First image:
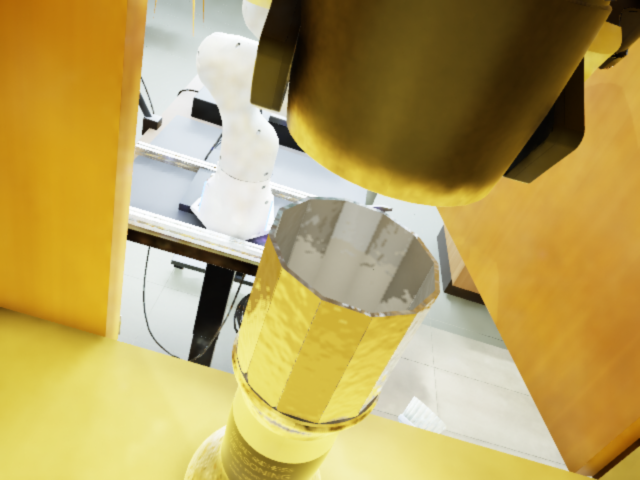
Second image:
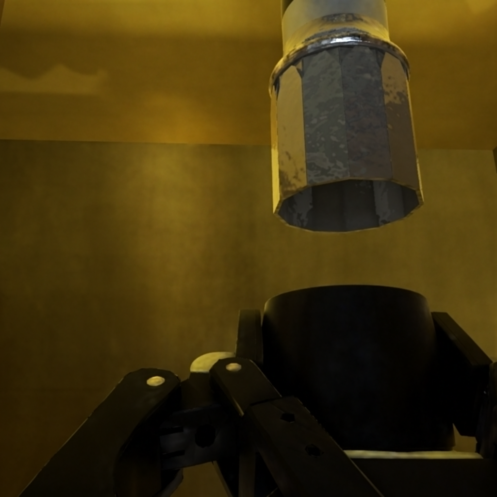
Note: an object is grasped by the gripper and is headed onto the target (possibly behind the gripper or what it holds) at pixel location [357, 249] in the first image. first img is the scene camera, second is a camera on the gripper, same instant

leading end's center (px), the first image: (389, 146)
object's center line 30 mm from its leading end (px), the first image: (439, 18)
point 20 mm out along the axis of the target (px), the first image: (383, 190)
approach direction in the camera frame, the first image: [-0.29, 0.76, 0.58]
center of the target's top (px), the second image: (346, 209)
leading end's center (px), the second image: (343, 303)
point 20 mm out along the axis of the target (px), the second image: (351, 265)
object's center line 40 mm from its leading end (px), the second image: (350, 435)
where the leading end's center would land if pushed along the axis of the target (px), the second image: (337, 210)
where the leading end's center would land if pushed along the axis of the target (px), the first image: (346, 248)
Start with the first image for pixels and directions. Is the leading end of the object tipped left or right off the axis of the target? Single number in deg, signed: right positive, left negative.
1
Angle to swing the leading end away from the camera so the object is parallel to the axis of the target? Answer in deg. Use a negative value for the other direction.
0
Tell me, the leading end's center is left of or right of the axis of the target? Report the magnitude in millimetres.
left, 3 mm
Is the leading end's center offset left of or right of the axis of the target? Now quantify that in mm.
left, 3 mm
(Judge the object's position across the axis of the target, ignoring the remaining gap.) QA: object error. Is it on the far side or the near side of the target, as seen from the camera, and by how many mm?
Near side, 1 mm
